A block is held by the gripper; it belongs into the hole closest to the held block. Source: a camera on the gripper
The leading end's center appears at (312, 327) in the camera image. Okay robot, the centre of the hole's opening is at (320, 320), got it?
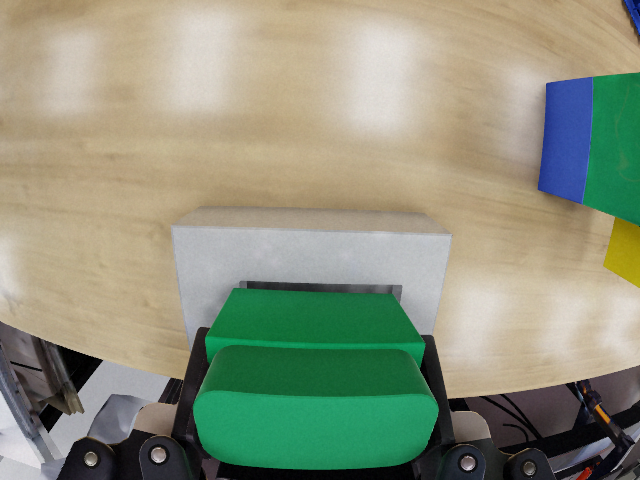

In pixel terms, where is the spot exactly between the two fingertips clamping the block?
(314, 342)

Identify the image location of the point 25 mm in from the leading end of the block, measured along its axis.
(313, 363)

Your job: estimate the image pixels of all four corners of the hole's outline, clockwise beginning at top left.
(239, 280), (403, 284), (391, 351), (244, 348)

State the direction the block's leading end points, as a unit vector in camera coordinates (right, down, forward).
[-0.04, -0.23, 0.97]

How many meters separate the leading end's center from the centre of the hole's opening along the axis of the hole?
0.0065 m

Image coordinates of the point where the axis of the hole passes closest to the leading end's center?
(320, 328)

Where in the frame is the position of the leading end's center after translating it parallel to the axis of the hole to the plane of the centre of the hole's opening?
(312, 318)

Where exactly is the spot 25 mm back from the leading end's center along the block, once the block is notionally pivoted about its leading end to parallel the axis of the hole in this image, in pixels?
(311, 368)

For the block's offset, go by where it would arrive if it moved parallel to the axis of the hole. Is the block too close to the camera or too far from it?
Too close

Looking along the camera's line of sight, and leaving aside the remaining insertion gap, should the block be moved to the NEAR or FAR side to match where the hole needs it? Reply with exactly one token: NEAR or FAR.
FAR

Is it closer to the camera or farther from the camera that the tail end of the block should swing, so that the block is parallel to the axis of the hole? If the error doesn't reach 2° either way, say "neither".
Farther

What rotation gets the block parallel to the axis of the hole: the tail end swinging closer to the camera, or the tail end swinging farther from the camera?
Farther

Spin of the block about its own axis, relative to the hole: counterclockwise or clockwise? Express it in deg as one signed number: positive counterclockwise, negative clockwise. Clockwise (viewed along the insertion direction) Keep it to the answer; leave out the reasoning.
-1

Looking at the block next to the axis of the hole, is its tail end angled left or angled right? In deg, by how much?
1° right
